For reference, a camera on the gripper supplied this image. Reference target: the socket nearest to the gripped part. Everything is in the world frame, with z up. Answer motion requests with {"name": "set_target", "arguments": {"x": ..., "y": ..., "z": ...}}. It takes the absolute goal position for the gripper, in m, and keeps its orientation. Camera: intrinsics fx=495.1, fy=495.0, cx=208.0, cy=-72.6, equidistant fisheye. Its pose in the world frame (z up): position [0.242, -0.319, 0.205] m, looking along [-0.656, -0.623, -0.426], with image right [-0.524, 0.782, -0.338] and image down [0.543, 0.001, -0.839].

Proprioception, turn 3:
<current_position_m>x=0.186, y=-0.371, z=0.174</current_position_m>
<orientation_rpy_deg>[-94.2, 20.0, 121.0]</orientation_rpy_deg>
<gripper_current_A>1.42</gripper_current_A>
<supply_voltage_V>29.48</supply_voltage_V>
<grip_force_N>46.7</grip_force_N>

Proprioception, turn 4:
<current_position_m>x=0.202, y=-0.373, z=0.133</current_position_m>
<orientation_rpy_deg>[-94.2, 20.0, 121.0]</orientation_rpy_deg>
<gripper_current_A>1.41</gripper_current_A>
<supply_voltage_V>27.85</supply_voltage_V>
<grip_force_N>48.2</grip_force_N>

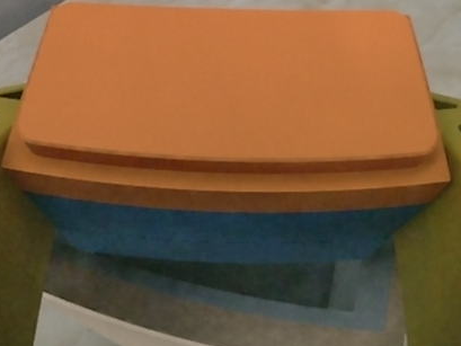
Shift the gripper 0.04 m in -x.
{"name": "set_target", "arguments": {"x": 0.162, "y": -0.373, "z": 0.133}}

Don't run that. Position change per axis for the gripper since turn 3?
x=0.016, y=-0.002, z=-0.041

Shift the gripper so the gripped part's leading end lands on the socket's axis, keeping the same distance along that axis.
{"name": "set_target", "arguments": {"x": 0.205, "y": -0.372, "z": 0.132}}
